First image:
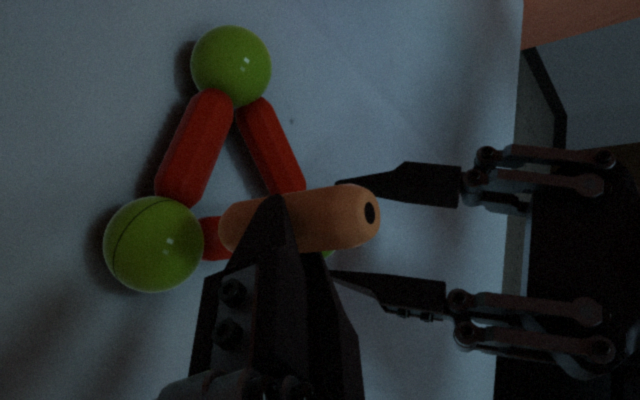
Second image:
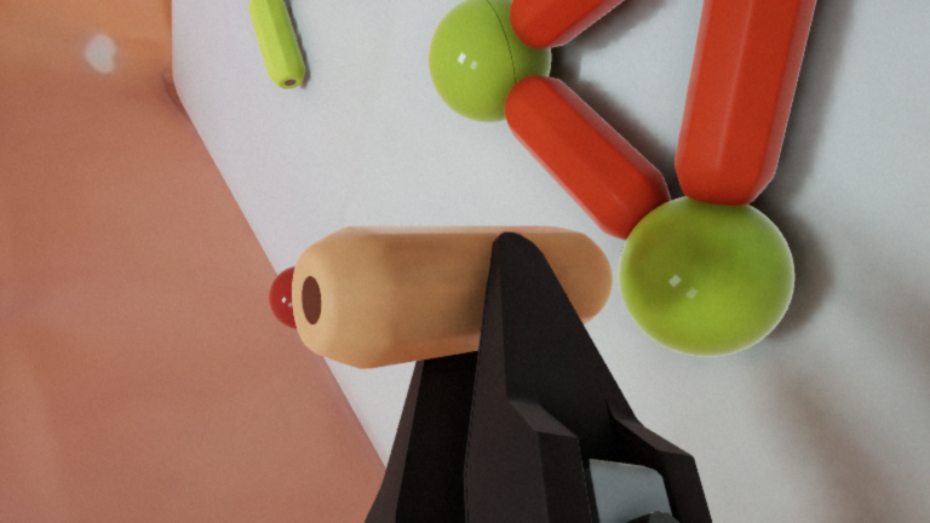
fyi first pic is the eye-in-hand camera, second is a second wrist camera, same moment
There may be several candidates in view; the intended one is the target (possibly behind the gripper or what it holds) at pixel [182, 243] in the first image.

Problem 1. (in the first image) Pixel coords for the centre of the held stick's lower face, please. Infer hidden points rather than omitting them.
[231, 230]

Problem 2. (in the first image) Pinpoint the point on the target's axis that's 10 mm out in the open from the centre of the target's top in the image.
[201, 242]

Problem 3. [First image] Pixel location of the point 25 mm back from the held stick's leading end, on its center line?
[293, 222]

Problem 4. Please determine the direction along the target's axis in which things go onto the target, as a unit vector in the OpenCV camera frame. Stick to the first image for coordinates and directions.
[-0.76, 0.08, 0.64]

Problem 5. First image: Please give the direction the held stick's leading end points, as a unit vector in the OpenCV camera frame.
[-0.84, 0.13, 0.54]

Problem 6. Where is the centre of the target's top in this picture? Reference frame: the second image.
[655, 291]

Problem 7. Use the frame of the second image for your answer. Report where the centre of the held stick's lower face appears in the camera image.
[584, 277]

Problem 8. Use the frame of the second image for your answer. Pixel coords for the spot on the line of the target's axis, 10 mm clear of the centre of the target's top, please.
[624, 303]

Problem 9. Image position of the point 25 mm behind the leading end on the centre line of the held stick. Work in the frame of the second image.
[473, 287]

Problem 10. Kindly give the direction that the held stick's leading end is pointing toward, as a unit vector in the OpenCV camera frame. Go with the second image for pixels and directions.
[0.79, -0.04, 0.61]

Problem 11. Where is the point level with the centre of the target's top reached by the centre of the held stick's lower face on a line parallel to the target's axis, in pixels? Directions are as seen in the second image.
[646, 259]

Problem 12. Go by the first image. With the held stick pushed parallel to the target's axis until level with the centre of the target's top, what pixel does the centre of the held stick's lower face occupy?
[196, 232]

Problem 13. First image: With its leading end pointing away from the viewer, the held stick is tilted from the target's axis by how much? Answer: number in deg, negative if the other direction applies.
-7

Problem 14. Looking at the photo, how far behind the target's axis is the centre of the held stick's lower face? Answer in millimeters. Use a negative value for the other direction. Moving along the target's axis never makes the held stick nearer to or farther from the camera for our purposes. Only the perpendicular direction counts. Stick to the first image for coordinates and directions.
5.6

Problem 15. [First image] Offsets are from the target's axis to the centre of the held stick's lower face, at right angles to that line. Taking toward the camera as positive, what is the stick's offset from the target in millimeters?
-5.6 mm

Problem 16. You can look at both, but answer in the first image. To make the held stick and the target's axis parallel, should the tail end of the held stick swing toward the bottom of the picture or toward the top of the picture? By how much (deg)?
down, 3 degrees

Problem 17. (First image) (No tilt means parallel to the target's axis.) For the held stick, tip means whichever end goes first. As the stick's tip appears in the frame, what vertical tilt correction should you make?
Tip tilted up
